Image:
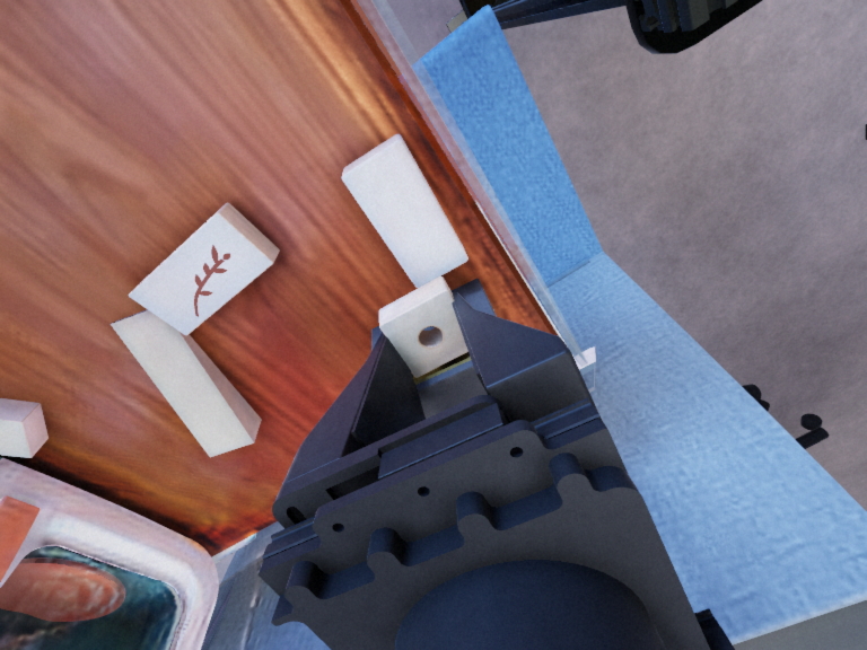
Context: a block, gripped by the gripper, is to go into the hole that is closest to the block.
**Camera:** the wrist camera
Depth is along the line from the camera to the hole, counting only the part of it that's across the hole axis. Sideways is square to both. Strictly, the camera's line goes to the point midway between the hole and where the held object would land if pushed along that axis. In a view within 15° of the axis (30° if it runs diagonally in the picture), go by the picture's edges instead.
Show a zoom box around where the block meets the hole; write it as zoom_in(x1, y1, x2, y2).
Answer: zoom_in(380, 250, 560, 430)
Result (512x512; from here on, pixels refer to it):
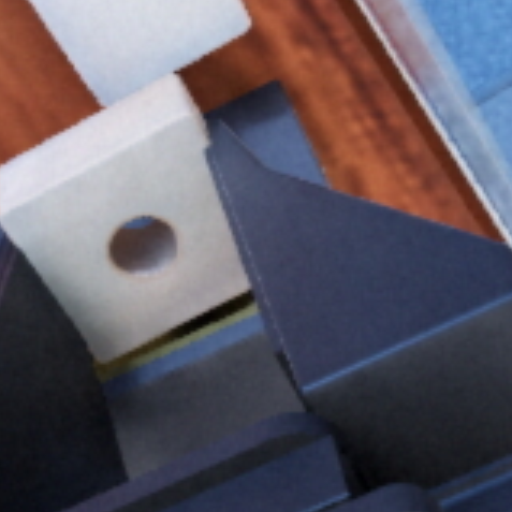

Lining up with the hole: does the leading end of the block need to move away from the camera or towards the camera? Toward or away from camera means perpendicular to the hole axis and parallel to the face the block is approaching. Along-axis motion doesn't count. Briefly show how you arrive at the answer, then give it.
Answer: Leading end at [184, 294], hole at [144, 315]
Gap along the axis ≈ 1.5 mm
Pushed straight in, it lands at [188, 300]
Its miss has a component of 11.3 px towards the camera
Scale that way ≈ 3.95 px/mm
Offset = 11.3 / 3.95 = 2.9 mm
Final answer: away

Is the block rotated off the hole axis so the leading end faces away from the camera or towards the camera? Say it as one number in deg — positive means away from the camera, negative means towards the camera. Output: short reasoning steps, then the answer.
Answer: If it were straight, the block would be seen about 53° from end-on
It's seen about 58° from end-on
Its tail end leans 58 - 53 = 5° away from the camera, so its leading end points towards the camera
Final answer: -5

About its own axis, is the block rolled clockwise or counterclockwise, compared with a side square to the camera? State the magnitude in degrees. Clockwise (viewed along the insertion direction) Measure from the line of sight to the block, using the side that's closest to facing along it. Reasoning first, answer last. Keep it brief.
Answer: Across its leading end, its midline runs from [96, 339] to [273, 247]
Square to the camera, that would run from [99, 348] to [269, 240]
So it's rolled about 9° clockwise
Final answer: clockwise, 9 degrees

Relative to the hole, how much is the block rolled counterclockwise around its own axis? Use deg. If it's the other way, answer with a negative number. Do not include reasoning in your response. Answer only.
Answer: 3

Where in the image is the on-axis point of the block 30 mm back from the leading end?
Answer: [86, 140]

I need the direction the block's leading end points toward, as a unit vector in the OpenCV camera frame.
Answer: [0.47, 0.75, 0.47]

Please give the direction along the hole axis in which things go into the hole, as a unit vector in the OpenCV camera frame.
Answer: [0.43, 0.72, 0.54]

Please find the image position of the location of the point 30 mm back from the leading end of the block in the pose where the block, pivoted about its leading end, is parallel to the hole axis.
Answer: [92, 146]

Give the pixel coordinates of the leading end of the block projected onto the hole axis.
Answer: [140, 309]
